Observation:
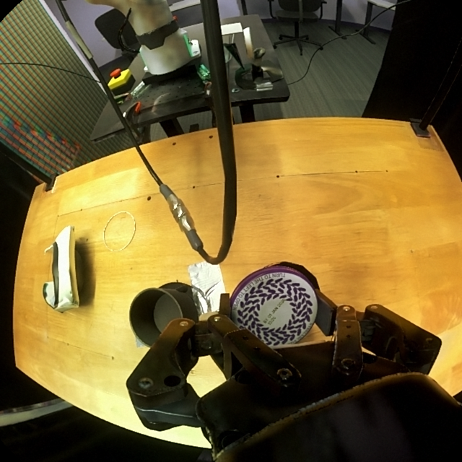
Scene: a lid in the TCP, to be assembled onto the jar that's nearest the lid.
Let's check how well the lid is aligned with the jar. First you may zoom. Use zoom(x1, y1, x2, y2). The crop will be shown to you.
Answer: zoom(180, 230, 360, 410)
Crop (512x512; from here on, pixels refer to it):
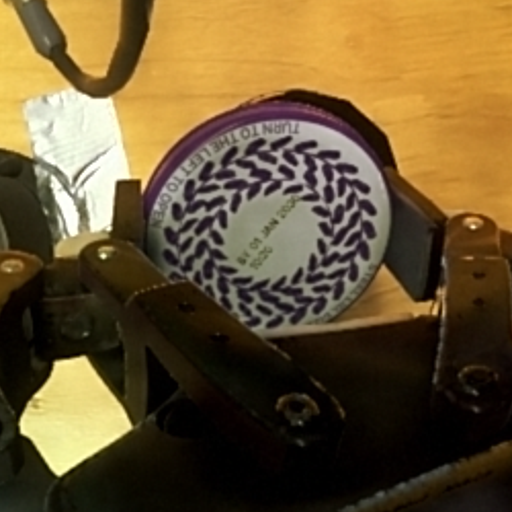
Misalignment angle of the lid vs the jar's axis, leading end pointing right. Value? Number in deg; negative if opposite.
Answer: -10
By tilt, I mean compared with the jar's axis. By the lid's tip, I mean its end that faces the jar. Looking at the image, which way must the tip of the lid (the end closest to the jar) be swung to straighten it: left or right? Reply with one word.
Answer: right
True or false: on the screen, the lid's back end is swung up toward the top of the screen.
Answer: False
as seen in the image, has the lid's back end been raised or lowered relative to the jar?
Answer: it's been lowered.
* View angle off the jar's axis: 4°
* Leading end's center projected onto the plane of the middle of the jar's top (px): (264, 223)
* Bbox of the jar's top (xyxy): [197, 89, 402, 295]
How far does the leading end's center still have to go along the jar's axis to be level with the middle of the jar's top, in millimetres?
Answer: Hard to tell from nearly end-on: probably 5 to 24 mm. A look from the side would settle it.
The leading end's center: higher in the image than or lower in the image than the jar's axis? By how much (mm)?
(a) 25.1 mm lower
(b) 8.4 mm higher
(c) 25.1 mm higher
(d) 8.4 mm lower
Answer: d
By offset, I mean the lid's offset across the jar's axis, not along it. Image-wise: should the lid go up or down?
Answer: Up
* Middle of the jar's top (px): (301, 192)
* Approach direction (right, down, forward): [0.18, 0.32, 0.93]
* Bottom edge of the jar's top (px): (303, 295)
